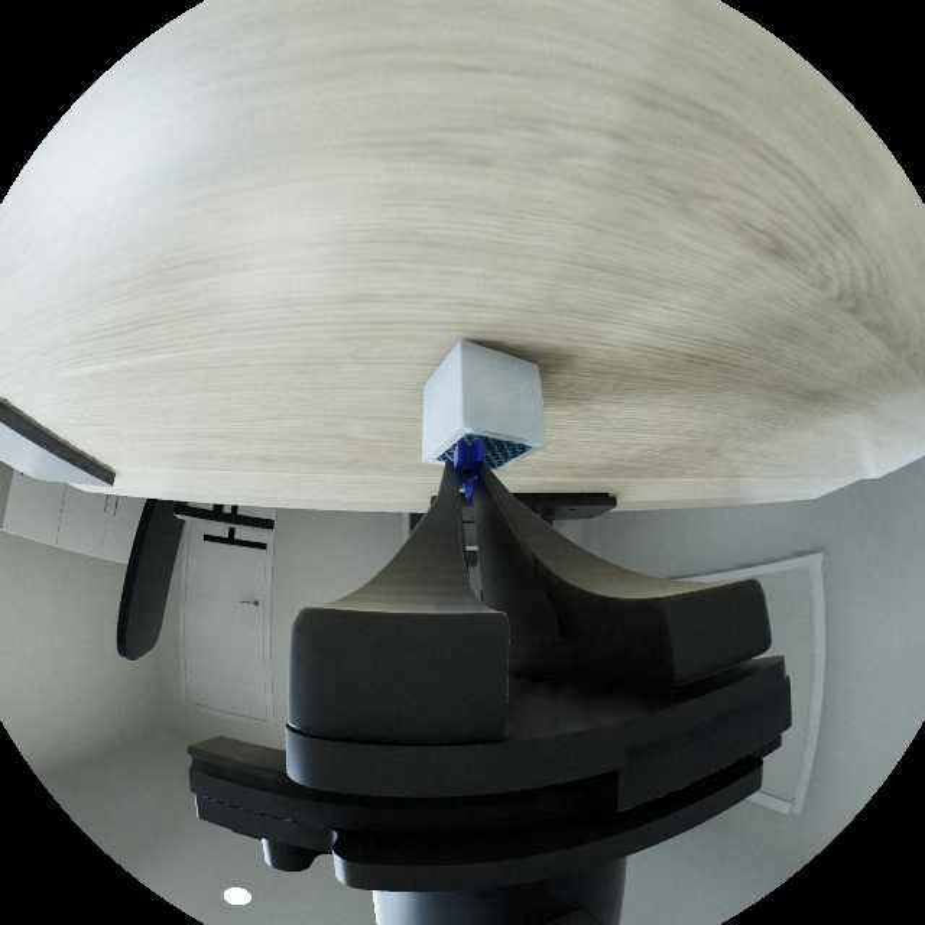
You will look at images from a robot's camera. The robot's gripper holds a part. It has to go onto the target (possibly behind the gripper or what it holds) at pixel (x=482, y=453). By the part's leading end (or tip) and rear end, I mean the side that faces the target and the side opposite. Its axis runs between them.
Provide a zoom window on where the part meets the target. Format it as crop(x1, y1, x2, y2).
crop(320, 320, 570, 570)
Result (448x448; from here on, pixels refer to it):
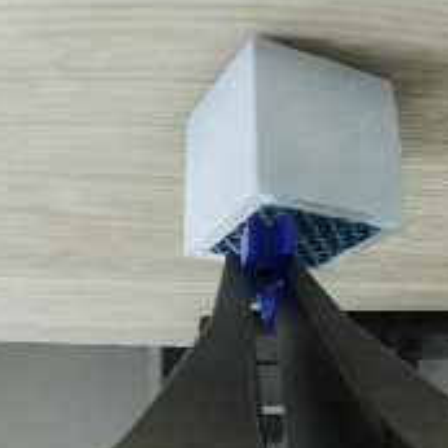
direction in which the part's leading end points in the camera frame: [-0.01, -0.93, 0.38]
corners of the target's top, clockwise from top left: (181, 255), (255, 189), (414, 223), (319, 276)
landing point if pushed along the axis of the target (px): (257, 239)
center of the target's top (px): (292, 240)
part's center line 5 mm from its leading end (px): (257, 278)
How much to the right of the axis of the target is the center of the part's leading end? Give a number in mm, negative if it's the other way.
-8.2
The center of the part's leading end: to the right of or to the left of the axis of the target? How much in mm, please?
left, 8.2 mm
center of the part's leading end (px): (257, 257)
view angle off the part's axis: 67.8 degrees
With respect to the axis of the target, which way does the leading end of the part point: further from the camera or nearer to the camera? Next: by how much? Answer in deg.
further, 2.1 degrees
